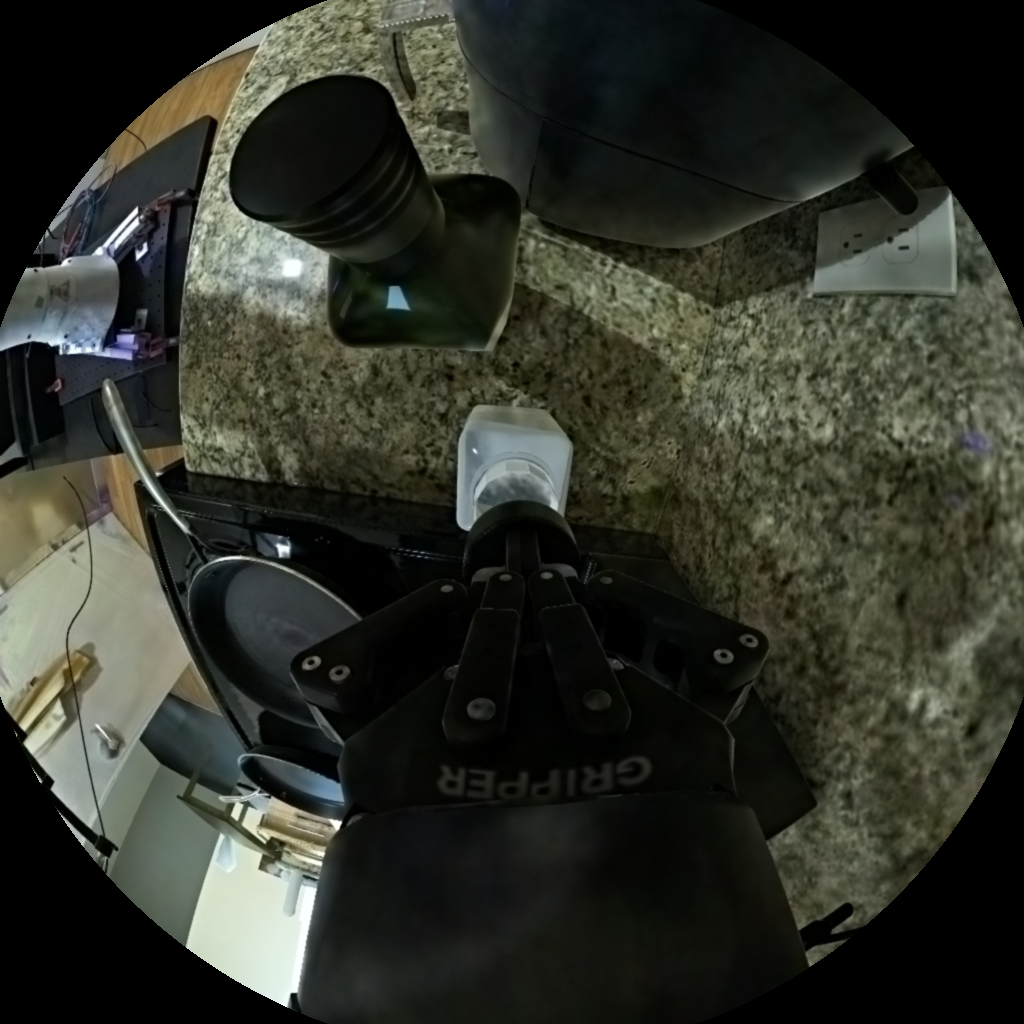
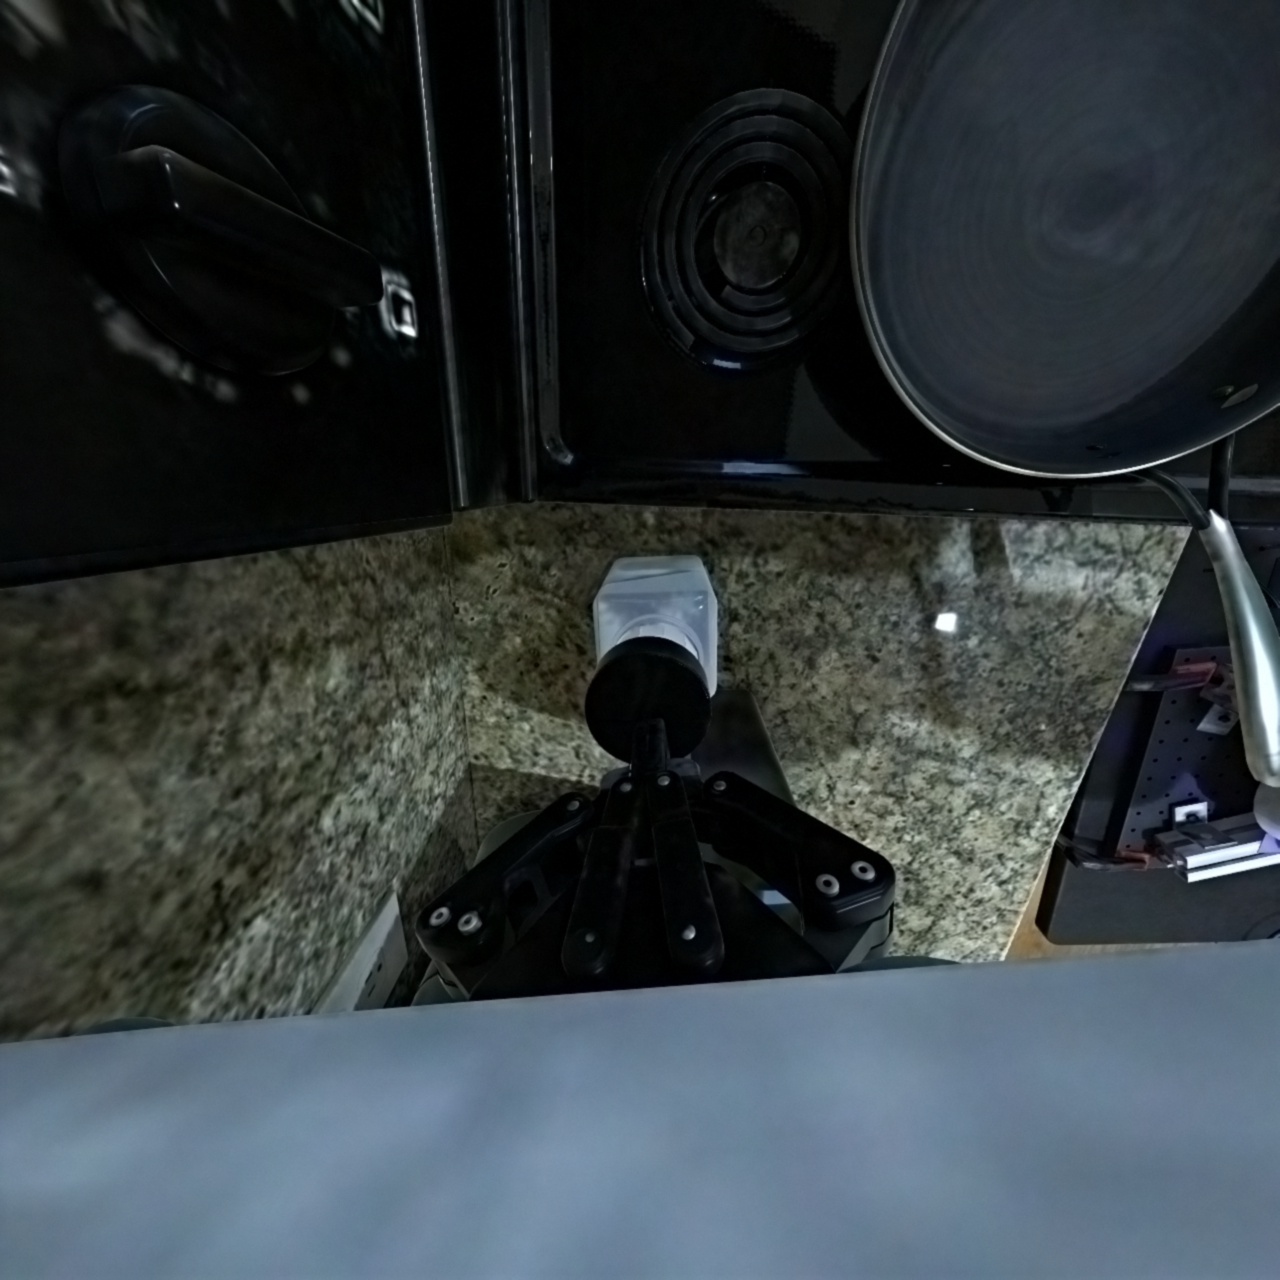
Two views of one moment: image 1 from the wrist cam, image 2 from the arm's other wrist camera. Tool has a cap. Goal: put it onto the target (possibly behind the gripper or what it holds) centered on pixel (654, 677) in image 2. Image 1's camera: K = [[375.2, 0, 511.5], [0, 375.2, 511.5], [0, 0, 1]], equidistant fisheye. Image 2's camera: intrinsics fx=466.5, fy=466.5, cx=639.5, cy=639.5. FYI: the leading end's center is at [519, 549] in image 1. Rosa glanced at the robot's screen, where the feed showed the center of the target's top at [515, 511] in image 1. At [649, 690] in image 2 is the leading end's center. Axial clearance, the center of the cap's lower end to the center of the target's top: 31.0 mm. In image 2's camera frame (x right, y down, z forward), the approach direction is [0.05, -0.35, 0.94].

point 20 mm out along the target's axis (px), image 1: [517, 526]
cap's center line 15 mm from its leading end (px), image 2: [647, 706]
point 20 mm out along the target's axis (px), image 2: [653, 694]
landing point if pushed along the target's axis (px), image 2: [651, 664]
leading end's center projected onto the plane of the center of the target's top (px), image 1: [517, 522]

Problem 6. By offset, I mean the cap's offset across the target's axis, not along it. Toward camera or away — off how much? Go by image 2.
7.2 mm toward the camera.

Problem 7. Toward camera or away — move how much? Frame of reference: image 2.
7.2 mm away from the camera.

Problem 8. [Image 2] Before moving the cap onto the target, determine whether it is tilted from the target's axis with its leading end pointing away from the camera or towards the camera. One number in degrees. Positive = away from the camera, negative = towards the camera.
0
